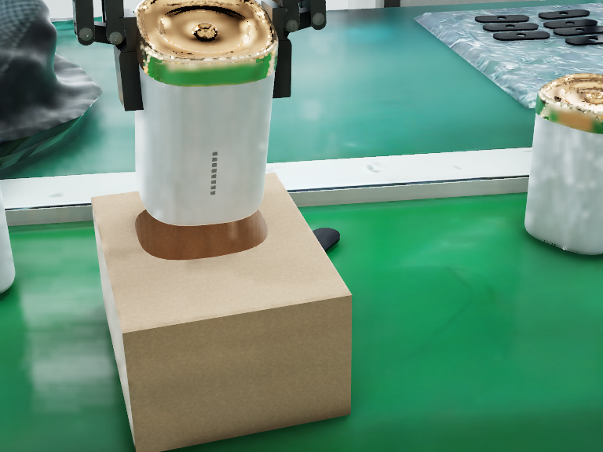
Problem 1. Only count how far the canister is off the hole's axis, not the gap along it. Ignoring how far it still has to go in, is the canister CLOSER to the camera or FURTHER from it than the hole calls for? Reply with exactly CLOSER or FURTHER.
FURTHER
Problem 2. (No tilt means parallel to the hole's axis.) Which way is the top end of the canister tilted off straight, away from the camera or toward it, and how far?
Toward the camera, 13.0 degrees
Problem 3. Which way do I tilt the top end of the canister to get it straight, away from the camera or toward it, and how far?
Away from the camera, 13.0 degrees
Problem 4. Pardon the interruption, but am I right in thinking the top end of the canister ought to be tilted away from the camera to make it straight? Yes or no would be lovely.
Yes
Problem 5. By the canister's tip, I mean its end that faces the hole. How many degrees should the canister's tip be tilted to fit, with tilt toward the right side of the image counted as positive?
4.8°
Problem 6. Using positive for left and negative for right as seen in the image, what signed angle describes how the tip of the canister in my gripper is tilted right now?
4.8°
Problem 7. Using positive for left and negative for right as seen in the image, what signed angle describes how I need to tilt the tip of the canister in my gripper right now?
-4.8°
